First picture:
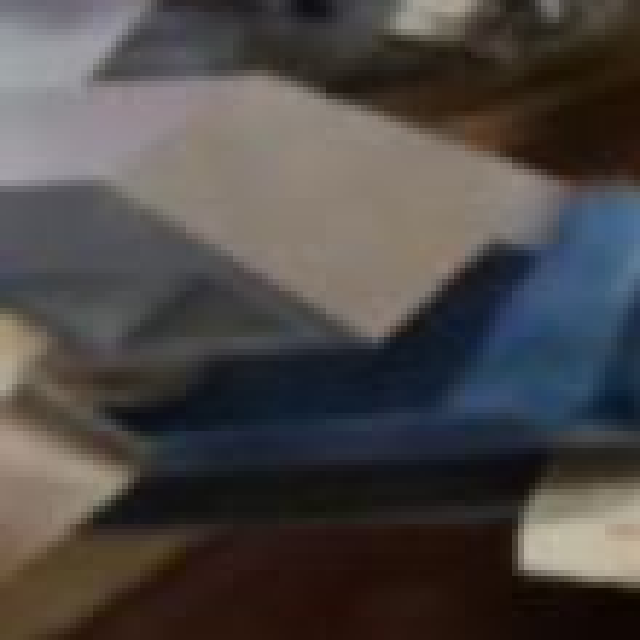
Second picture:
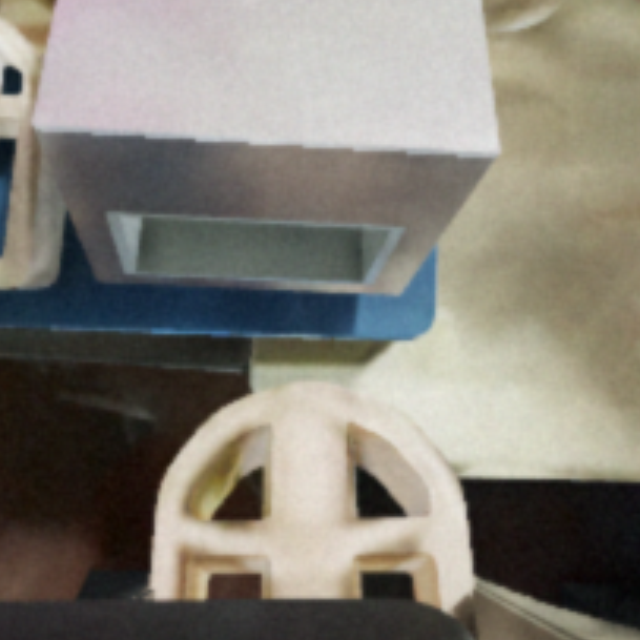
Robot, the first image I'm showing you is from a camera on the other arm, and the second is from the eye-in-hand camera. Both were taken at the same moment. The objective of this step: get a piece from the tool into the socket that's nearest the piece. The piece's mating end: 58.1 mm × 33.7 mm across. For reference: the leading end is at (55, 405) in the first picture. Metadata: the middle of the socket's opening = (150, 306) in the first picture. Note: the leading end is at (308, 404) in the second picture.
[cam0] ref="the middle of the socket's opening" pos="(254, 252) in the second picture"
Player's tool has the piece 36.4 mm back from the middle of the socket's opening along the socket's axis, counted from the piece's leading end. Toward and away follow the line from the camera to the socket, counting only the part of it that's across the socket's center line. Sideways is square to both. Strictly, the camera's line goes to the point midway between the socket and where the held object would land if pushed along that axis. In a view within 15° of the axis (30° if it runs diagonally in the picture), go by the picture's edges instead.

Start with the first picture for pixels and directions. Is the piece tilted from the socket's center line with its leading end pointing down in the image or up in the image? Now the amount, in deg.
5° down
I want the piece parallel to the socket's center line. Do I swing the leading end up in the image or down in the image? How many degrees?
5° up
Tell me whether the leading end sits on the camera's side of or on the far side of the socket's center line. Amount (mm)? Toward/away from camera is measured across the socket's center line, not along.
12.6 mm to the camera's side
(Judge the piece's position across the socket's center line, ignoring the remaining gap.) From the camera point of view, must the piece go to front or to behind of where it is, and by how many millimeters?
To behind, 12.6 mm
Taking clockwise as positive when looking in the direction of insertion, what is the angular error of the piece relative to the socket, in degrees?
-6°
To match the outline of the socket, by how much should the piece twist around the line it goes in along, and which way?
Clockwise, 6°.
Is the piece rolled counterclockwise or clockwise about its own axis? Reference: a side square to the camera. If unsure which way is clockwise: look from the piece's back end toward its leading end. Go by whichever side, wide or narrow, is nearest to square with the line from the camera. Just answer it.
Clockwise
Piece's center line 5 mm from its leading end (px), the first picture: (33, 420)
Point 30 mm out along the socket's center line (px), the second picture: (249, 375)
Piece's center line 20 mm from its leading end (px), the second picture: (309, 499)
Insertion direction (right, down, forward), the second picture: [0.01, -0.90, 0.44]
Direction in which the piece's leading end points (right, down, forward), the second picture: [-0.01, -0.85, 0.53]
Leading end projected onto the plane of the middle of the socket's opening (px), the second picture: (308, 253)
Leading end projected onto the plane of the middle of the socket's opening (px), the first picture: (190, 301)
